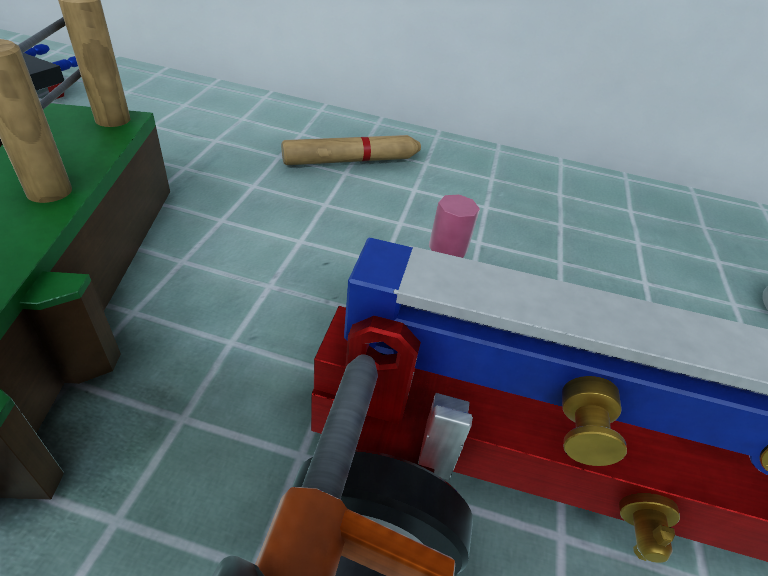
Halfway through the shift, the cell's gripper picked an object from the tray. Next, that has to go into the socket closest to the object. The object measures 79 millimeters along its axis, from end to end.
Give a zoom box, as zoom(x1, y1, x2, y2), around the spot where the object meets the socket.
zoom(280, 240, 520, 480)
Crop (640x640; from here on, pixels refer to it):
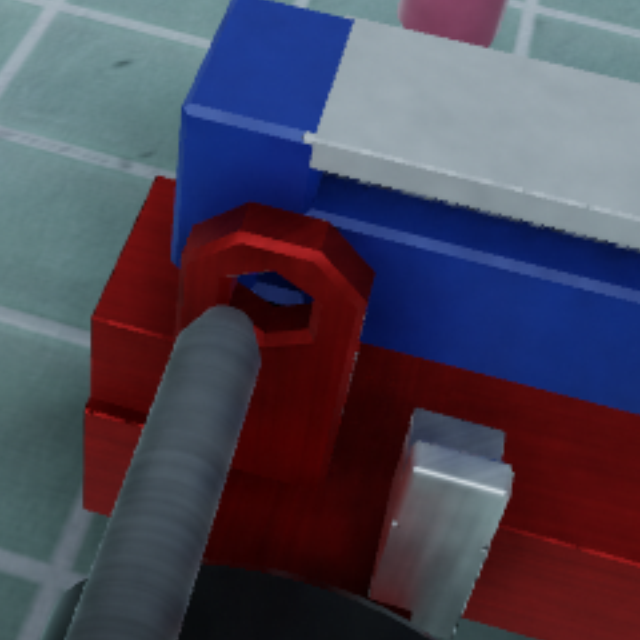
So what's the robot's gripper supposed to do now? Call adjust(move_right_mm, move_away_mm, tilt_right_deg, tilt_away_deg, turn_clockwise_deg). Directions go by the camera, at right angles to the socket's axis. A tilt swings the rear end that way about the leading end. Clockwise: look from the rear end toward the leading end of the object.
adjust(3.2, 5.8, -1, 1, 0)
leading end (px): (229, 320)
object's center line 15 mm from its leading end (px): (184, 452)
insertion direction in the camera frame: [0.24, -0.64, 0.73]
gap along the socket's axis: 7.3 mm
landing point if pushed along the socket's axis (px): (249, 263)
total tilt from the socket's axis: 1°
